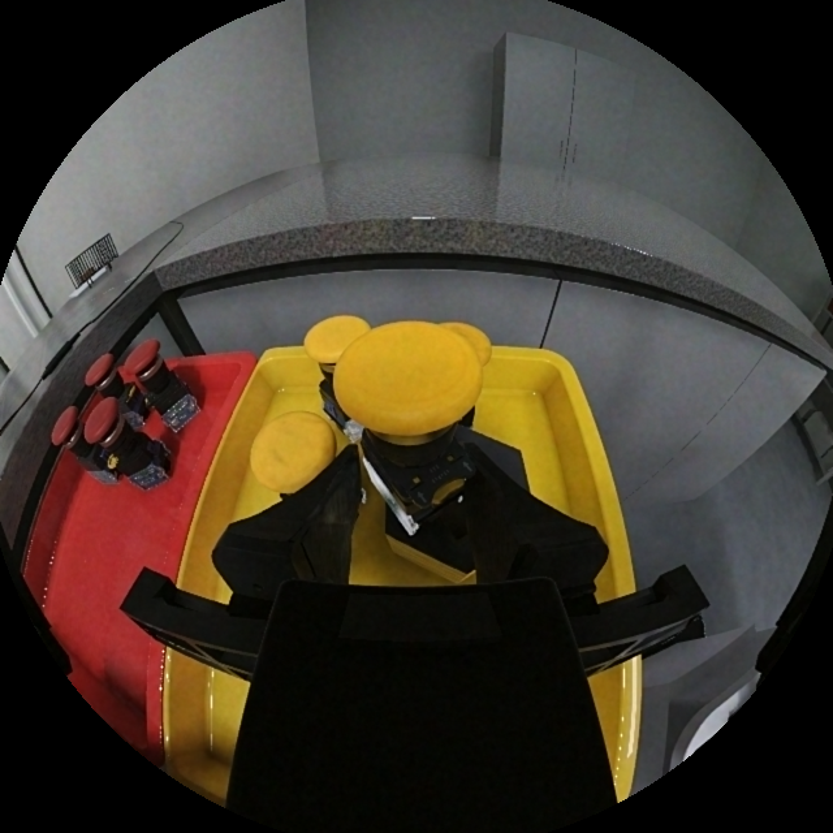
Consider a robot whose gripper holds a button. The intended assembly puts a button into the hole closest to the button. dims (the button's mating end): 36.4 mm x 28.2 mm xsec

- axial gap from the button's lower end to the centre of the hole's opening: 4.0 mm
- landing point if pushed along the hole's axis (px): [416, 493]
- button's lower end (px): [416, 490]
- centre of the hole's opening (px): [460, 489]
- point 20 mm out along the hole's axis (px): [465, 469]
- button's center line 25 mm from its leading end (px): [414, 462]
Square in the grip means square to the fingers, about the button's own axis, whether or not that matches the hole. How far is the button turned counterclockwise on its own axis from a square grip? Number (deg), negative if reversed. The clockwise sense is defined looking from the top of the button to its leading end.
+34.4
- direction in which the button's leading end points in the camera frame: [0.03, 0.62, 0.79]
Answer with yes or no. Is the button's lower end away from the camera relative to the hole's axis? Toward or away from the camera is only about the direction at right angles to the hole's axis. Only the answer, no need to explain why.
no
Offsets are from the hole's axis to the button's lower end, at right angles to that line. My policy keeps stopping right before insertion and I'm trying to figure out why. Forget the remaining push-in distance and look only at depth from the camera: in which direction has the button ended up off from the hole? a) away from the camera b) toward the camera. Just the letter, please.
b
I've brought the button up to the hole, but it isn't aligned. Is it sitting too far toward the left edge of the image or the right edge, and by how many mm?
The left edge, 19.2 mm
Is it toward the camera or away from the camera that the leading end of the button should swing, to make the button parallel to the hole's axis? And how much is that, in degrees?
0.4° away
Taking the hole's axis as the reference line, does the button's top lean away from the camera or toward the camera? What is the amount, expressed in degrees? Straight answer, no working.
0.4° away
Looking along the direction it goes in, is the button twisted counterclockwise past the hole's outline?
Yes.
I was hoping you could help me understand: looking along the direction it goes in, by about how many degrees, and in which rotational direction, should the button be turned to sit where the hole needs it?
3.3° clockwise
